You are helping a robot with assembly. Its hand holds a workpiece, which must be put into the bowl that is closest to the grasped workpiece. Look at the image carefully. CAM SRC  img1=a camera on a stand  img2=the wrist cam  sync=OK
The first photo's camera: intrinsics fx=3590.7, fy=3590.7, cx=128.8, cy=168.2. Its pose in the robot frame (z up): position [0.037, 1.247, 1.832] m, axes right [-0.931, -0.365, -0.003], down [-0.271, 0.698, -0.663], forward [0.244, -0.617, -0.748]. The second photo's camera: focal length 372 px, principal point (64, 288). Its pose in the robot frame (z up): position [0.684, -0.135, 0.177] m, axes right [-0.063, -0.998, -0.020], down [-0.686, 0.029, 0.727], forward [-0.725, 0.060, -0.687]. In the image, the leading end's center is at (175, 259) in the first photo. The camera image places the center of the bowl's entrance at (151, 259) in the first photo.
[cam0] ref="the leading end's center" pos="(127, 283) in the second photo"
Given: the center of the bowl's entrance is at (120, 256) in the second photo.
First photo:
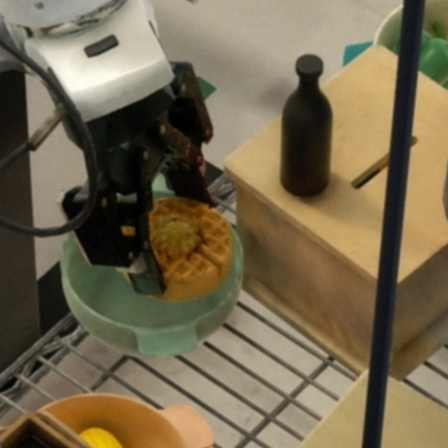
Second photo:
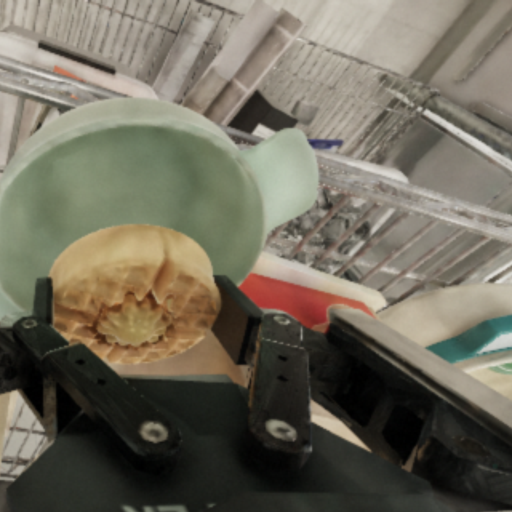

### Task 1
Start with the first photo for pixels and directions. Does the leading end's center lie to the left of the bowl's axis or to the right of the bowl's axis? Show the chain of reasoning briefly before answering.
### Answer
Leading end at (175, 259), bowl at (151, 259)
Gap along the axis ≈ 1.9 mm
Pushed straight in, it lands at (175, 261)
Its miss has a component of 24.2 px right
Scale that way ≈ 1.55 px/mm
Offset = 24.2 / 1.55 = 15.6 mm
Final answer: right
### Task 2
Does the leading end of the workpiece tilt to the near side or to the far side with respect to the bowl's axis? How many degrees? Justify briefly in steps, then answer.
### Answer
If it were straight, the workpiece would be seen about 40° from end-on
It's seen about 40° from end-on
Its tail end leans 40 - 40 = 0°
Final answer: 0°
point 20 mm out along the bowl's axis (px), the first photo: (151, 239)
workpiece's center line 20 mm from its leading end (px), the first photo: (176, 239)
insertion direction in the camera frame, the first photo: [0.00, 0.66, 0.75]
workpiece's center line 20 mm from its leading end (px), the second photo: (132, 318)
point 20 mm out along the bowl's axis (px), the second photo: (124, 290)
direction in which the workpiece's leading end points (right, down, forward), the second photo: [0.02, -0.74, 0.68]
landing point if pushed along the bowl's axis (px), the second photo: (127, 281)
